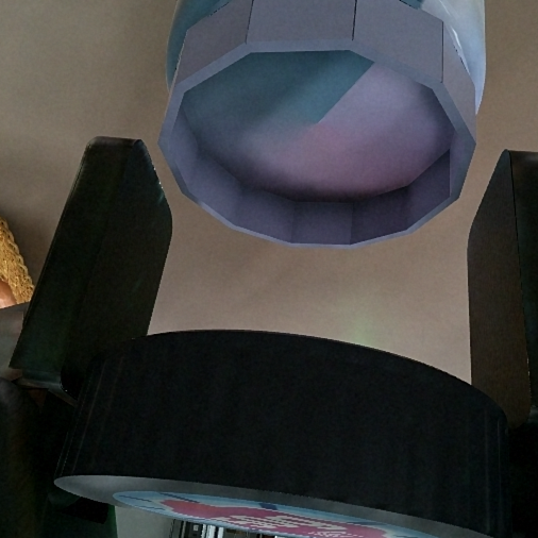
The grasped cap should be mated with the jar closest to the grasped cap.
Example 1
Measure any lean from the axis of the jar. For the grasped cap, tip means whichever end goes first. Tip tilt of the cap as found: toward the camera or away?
As found, the tip is tilted 4° away from the camera.
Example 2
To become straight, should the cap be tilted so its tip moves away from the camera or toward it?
It should be tilted so its tip moves toward the camera.
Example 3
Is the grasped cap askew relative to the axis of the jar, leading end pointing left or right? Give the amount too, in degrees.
right, 1 degree
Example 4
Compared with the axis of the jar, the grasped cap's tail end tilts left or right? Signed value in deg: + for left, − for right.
1
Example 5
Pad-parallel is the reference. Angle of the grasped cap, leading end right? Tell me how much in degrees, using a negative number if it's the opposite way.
1
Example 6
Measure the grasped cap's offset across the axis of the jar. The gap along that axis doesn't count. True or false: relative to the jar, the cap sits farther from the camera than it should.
True
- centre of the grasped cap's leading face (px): [291, 415]
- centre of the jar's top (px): [312, 171]
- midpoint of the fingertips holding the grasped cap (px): [324, 184]
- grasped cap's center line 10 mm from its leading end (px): [281, 493]
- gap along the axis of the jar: 36 mm
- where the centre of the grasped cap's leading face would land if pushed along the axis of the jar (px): [316, 183]
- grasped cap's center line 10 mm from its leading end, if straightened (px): [282, 494]
